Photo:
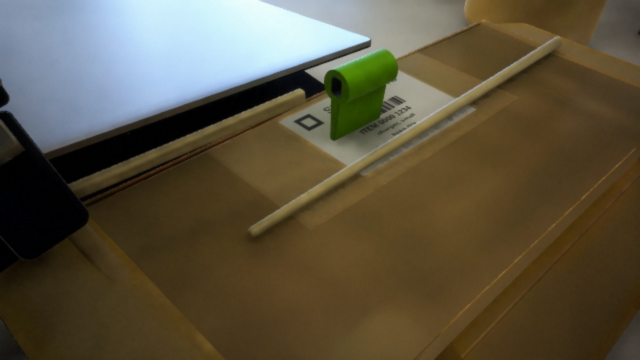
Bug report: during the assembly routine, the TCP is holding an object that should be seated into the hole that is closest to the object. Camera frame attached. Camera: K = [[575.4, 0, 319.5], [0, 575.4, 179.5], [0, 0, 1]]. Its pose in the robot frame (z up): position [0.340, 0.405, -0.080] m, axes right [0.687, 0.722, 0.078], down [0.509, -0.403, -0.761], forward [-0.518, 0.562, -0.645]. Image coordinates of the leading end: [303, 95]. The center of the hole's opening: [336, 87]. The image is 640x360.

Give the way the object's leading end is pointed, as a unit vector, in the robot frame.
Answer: [0.14, 0.98, 0.10]

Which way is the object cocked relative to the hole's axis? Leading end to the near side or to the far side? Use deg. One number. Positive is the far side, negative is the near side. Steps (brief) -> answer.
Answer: If it were straight, the object would be seen about 54° from end-on
It's seen about 64° from end-on
Its tail end leans 64 - 54 = 10° to the far side, so its leading end points to the near side
Final answer: -10

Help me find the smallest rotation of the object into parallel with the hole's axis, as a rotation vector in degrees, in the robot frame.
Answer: [-6, 0, 8]

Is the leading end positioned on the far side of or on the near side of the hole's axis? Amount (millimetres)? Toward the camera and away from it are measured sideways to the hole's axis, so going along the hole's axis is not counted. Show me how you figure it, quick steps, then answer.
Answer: Leading end at [303, 95], hole at [336, 87]
Gap along the axis ≈ 19.1 mm
Pushed straight in, it lands at [340, 79]
Its miss has a component of 7.3 px to the near side
Scale that way ≈ 1.72 px/mm
Offset = 7.3 / 1.72 = 4.2 mm
Final answer: Near side, 4.2 mm

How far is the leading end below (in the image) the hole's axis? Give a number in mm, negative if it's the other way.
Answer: -2.0

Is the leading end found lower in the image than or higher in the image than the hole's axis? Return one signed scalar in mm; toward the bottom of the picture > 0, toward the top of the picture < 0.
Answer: -2.0

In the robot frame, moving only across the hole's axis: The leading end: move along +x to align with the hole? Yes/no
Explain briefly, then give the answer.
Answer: Move toward the bottom of the picture ≈ 2.0 mm, along [0.66, 0.00, -0.75]
Move to the far side ≈ 4.2 mm, along [-0.75, 0.00, -0.66]
x: 2.0 × 0.66 + 4.2 × -0.75 = -1.8 mm
Final answer: No

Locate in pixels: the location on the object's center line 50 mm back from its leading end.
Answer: [172, 149]

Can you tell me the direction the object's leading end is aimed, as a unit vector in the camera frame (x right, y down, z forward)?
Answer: [0.82, -0.40, 0.41]

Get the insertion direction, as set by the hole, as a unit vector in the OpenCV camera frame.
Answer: [0.72, -0.40, 0.56]

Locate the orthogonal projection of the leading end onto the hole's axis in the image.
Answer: [298, 103]
